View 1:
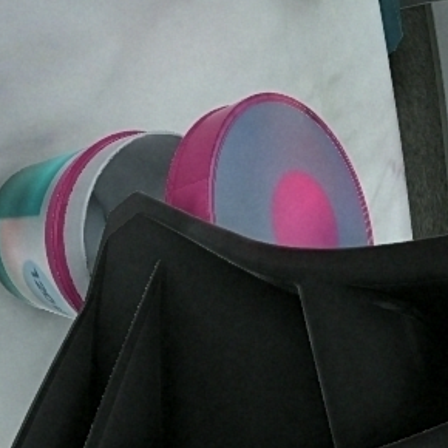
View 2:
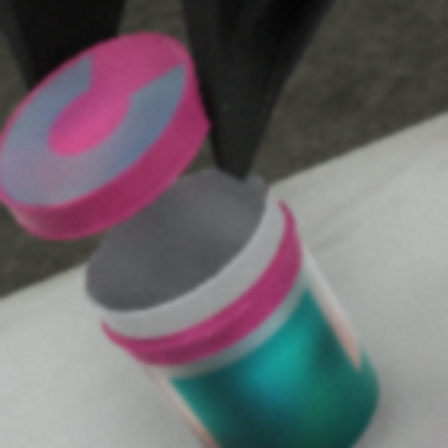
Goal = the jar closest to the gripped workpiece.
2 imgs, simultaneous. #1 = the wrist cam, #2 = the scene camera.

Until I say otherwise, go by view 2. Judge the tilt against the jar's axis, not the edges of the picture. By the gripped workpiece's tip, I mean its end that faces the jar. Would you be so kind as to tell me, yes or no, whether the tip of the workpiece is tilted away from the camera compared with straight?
Yes
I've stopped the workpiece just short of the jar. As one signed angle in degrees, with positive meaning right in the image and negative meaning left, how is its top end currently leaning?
-4°
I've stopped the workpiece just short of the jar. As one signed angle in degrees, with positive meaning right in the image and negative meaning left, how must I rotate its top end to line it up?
4°
